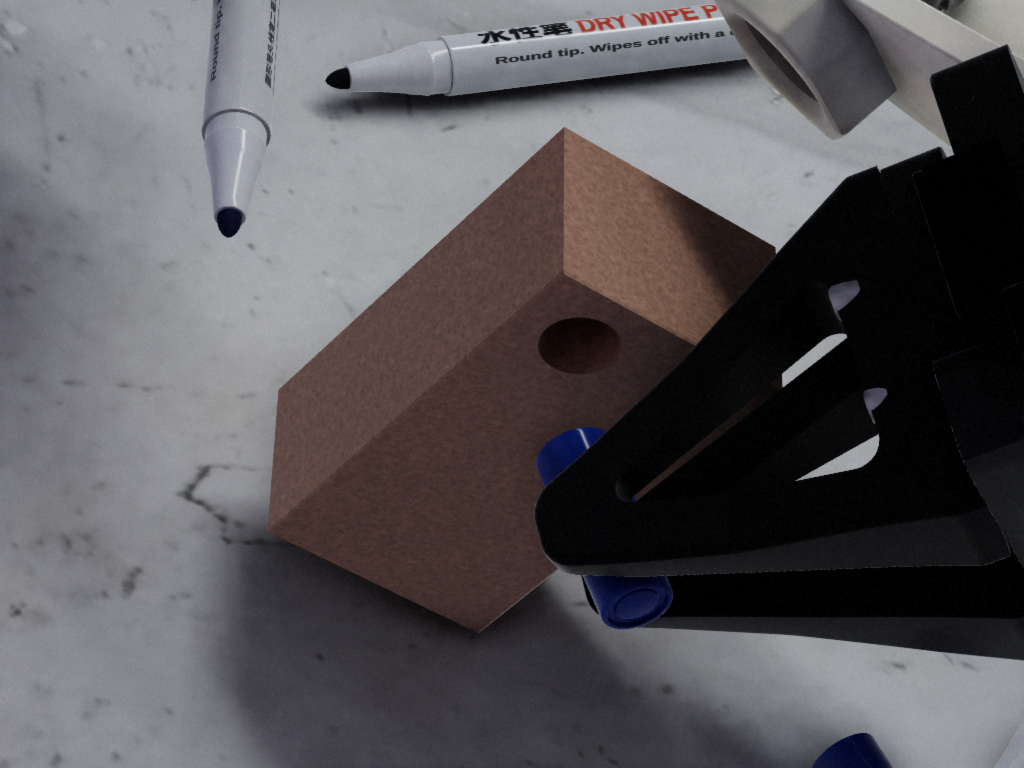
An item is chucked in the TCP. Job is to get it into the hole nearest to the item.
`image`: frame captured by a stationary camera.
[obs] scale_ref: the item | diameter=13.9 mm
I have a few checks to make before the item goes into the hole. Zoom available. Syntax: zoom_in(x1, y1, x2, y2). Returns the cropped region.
zoom_in(380, 150, 900, 670)
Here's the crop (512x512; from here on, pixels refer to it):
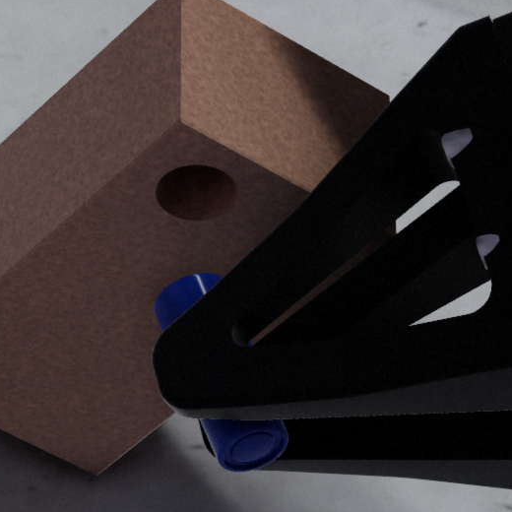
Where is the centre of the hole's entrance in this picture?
(196, 193)
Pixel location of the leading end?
(190, 298)
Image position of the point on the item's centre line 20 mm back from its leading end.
(227, 386)
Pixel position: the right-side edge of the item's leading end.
(228, 288)
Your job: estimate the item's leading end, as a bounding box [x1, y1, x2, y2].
[153, 272, 227, 323]
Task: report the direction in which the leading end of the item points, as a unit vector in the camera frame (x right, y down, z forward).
[-0.31, -0.75, 0.59]
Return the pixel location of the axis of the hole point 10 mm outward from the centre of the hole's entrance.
(196, 235)
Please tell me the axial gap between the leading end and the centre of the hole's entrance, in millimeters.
15
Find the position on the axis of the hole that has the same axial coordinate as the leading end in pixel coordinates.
(196, 258)
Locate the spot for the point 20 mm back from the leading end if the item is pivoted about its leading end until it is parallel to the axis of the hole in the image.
(190, 385)
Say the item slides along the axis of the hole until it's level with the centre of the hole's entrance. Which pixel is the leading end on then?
(190, 232)
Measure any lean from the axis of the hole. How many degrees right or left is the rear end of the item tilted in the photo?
19° right.
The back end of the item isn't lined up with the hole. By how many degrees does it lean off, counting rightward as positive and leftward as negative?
+19°
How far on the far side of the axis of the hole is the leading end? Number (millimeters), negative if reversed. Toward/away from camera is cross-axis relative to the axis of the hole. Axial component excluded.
11
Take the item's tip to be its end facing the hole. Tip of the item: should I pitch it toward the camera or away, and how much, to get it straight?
Away, 4°
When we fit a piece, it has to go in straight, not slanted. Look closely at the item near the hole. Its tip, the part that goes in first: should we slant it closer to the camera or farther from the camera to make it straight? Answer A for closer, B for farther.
B
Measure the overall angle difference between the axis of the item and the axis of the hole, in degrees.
19
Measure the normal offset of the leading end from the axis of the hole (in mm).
11
